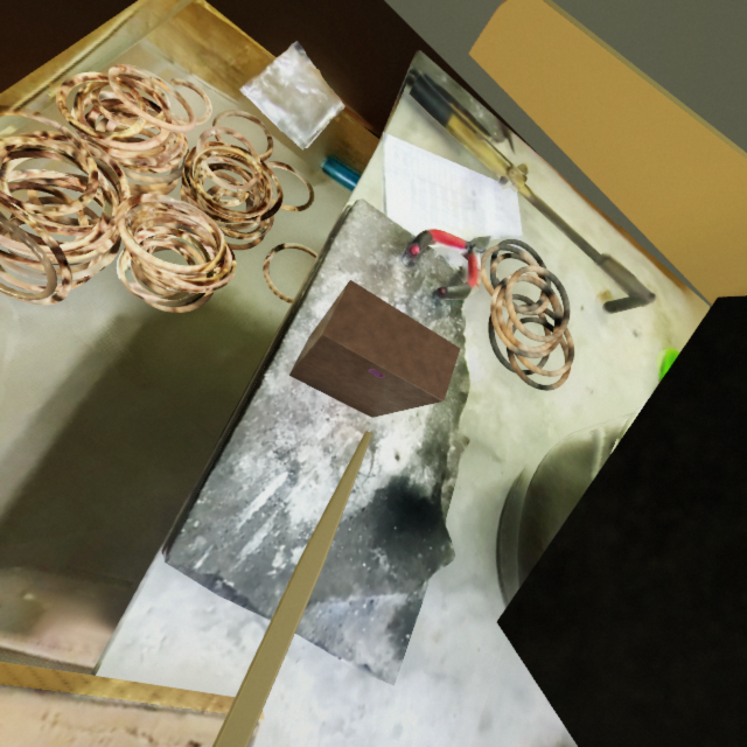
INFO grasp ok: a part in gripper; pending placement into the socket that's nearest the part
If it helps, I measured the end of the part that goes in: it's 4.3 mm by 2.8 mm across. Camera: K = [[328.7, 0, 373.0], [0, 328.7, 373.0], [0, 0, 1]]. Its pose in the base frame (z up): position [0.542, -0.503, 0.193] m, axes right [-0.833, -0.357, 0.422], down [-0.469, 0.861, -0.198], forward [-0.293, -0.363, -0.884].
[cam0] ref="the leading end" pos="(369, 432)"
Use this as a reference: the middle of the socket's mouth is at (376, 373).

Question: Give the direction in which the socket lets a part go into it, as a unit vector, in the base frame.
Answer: [0.00, -1.00, 0.00]
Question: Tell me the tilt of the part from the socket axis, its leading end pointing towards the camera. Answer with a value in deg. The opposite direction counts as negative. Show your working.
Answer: Leading end at (369, 432)
50 mm back along its center line: (299, 589)
If it were straight, that would be at (307, 590)
The difference has a component of 3.3 px closer to the camera
At about 0.97 px/mm, that's 3.3 / 0.97 = 3.4 mm
Its rear end leans asin(3.4 / 50) = 4° that way, so its leading end points farther from the camera
=> -4
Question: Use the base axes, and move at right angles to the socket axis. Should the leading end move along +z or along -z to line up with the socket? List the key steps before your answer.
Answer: Move right ≈ -5.5 mm, along [-0.94, 0.00, 0.34]
Move farther from the camera ≈ 4.2 mm, along [-0.34, 0.00, -0.94]
z: -5.5 × 0.34 + 4.2 × -0.94 = -5.8 mm
=> -z
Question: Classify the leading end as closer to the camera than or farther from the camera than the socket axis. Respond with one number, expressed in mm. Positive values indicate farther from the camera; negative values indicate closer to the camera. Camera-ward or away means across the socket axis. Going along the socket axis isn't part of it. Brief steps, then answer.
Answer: Leading end at (369, 432), socket at (376, 373)
Gap along the axis ≈ 23.3 mm
Pushed straight in, it lands at (391, 374)
Its miss has a component of 4.1 px closer to the camera
Scale that way ≈ 0.98 px/mm
Offset = 4.1 / 0.98 = 4.2 mm
=> -4.2
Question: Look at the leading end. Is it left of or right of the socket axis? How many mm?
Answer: 5.5 mm right
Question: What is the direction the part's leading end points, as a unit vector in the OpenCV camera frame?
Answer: [0.39, -0.82, 0.42]
